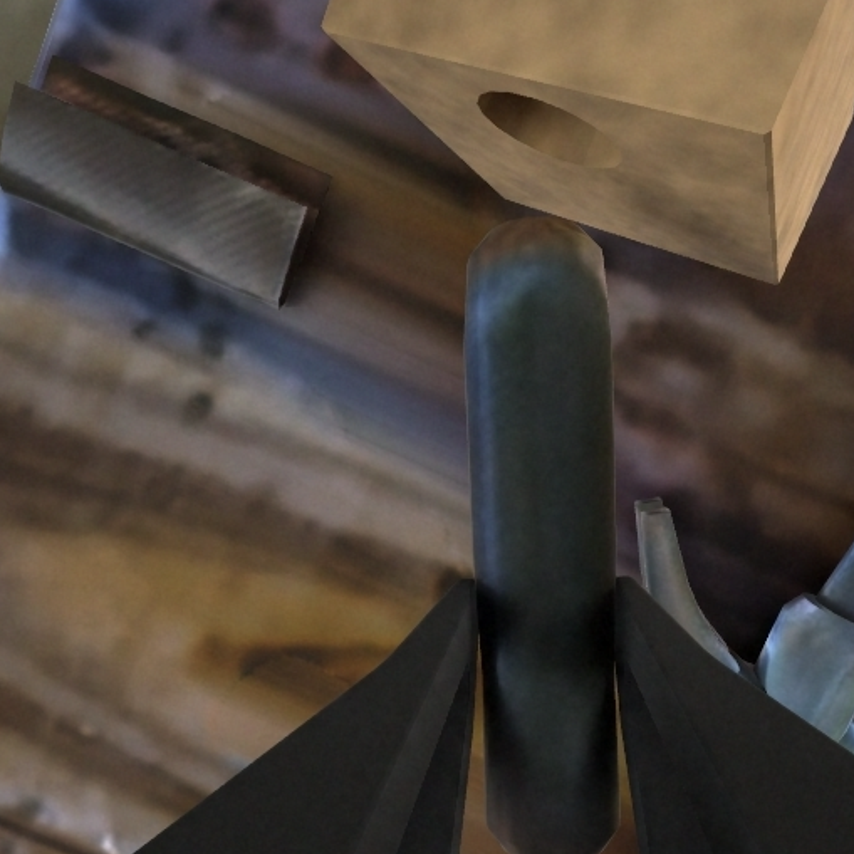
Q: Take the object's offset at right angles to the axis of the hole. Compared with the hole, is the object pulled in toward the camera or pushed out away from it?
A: Pushed out
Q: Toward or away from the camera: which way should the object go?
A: Toward the camera
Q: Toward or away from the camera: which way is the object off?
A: Away from the camera
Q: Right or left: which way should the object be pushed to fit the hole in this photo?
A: It should be pushed to the left.
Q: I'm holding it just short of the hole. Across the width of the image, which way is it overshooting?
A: To the right.
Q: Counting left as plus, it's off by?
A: -4.5 mm
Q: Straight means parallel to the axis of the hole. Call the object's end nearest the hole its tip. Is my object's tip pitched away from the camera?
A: Yes.
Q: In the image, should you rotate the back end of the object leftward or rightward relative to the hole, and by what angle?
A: Leftward, 22°
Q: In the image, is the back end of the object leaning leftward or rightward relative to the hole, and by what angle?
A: Rightward, 22°
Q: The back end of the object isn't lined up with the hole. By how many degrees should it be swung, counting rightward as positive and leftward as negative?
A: -22°
